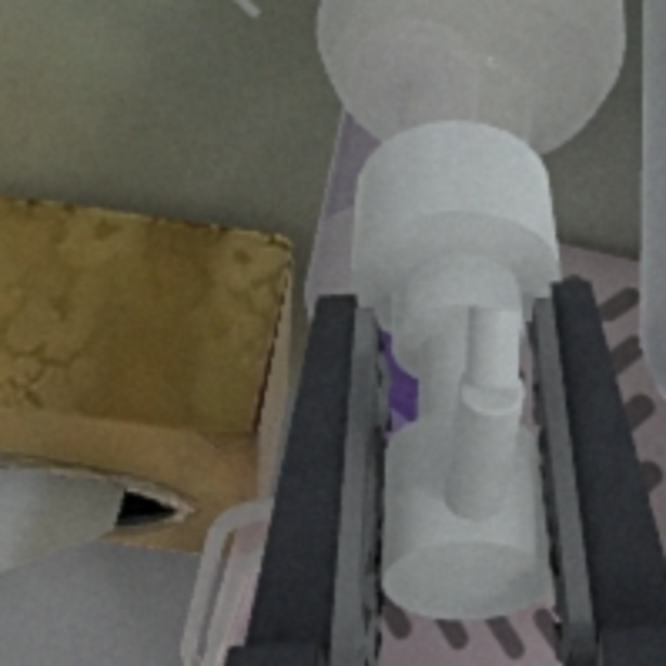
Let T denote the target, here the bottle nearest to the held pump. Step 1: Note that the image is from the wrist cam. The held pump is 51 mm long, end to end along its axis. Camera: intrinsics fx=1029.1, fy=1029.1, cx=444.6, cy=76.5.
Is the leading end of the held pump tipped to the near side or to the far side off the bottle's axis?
far side
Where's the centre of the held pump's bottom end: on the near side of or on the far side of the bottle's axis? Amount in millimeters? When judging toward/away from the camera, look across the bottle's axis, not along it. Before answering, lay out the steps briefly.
Leading end at [452, 190], bottle at [462, 109]
Gap along the axis ≈ 14.1 mm
Pushed straight on, it lands at [460, 111]
Its miss has a component of 1.8 px to the far side
Scale that way ≈ 4.86 px/mm
Offset = 1.8 / 4.86 = 0.4 mm
Answer: 0.4 mm to the far side
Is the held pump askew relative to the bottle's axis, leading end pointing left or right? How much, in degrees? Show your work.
Leading end at [452, 190]
50 mm back along its center line: [470, 568]
If it were straight, that would be at [410, 599]
The difference has a component of 55.0 px right
At about 10.68 px/mm, that's 55.0 / 10.68 = 5.1 mm
Its back end leans asin(5.1 / 50) = 6° that way, so its leading end points left
Answer: 6 degrees left
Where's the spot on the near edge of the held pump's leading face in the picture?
[458, 116]
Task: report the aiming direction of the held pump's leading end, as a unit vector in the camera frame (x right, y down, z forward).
[-0.03, -0.60, 0.80]
